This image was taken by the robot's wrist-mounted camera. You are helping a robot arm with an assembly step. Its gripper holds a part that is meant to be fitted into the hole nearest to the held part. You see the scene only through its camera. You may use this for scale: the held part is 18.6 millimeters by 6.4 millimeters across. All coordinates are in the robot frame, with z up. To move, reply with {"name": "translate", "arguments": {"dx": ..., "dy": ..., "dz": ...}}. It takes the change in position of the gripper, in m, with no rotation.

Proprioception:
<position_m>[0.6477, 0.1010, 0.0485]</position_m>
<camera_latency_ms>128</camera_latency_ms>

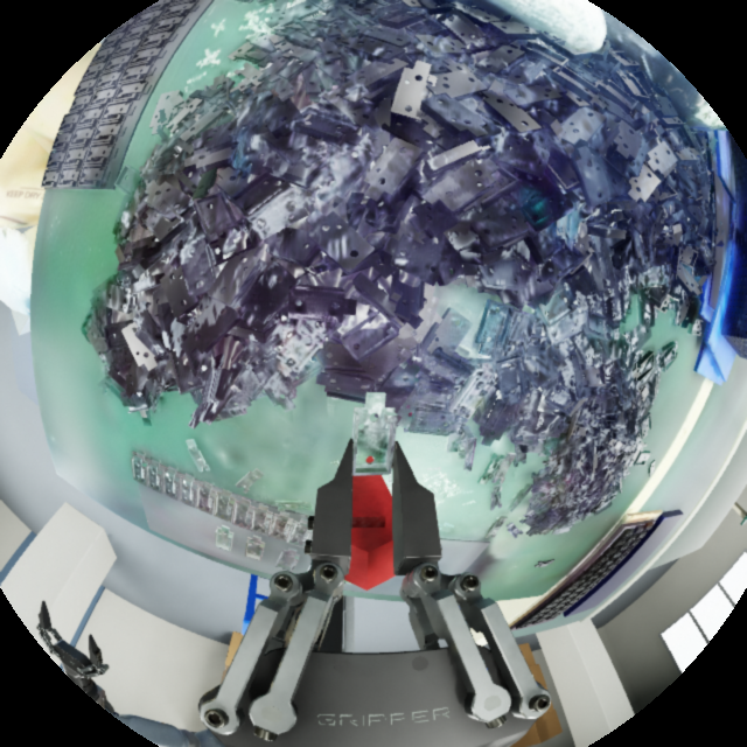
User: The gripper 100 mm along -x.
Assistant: {"name": "translate", "arguments": {"dx": -0.1000, "dy": 0.0000, "dz": 0.0000}}
